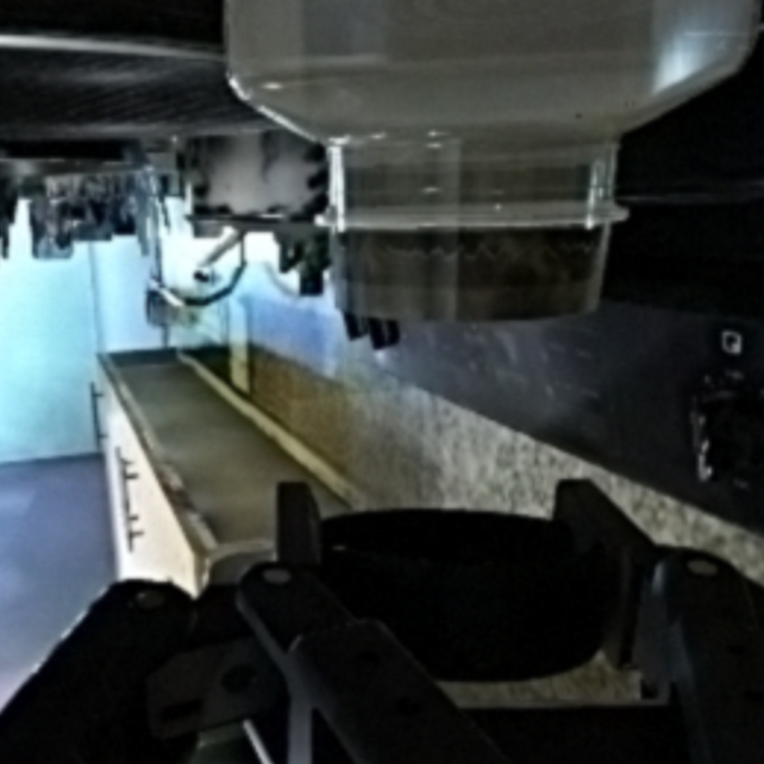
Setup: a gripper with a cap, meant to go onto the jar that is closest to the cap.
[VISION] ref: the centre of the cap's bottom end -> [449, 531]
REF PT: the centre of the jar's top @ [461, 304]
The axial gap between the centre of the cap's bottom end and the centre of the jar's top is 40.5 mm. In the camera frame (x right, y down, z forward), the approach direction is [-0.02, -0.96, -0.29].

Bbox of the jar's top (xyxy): [335, 291, 597, 323]
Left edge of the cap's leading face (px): [306, 525]
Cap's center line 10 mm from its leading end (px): [448, 583]
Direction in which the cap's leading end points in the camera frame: [0.00, -1.00, -0.09]
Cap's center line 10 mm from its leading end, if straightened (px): [447, 579]
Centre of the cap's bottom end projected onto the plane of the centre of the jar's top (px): [457, 315]
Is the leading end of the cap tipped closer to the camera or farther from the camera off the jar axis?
Farther
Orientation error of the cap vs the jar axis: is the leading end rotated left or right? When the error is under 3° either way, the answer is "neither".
neither
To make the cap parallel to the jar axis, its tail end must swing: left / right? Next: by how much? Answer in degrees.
1° left
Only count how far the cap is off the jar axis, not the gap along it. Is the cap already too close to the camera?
Yes
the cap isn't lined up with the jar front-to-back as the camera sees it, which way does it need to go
back, away from the camera
